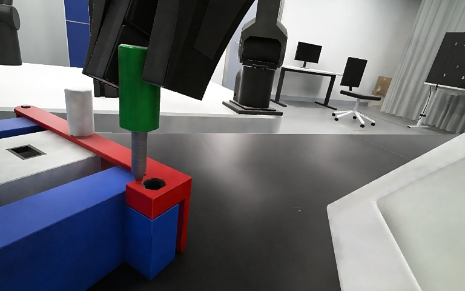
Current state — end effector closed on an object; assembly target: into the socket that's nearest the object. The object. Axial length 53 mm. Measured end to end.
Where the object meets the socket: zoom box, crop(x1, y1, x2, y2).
crop(90, 110, 190, 210)
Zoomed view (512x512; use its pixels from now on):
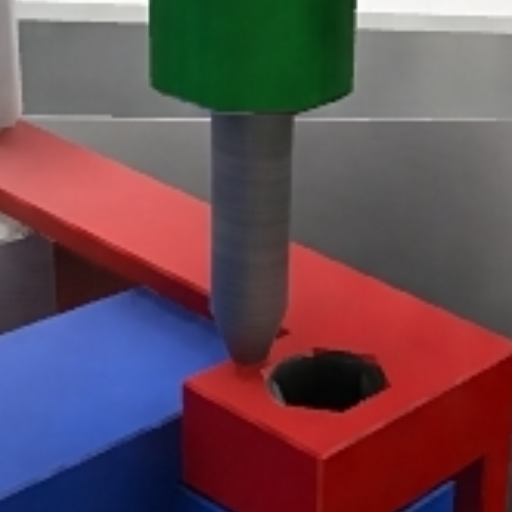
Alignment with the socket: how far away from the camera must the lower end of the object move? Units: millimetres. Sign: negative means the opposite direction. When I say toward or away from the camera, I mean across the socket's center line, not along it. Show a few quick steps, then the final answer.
Lower end at (249, 358), socket at (326, 378)
Gap along the axis ≈ 0.6 mm
Pushed straight in, it lands at (249, 364)
Its miss has a component of 15.9 px away from the camera
Scale that way ≈ 6.22 px/mm
Offset = 15.9 / 6.22 = 2.6 mm
=> -2.6
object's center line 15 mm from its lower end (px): (251, 194)
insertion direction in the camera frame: [-0.14, 0.92, 0.36]
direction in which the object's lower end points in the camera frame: [-0.15, 0.92, 0.37]
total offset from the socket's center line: 6.6 mm
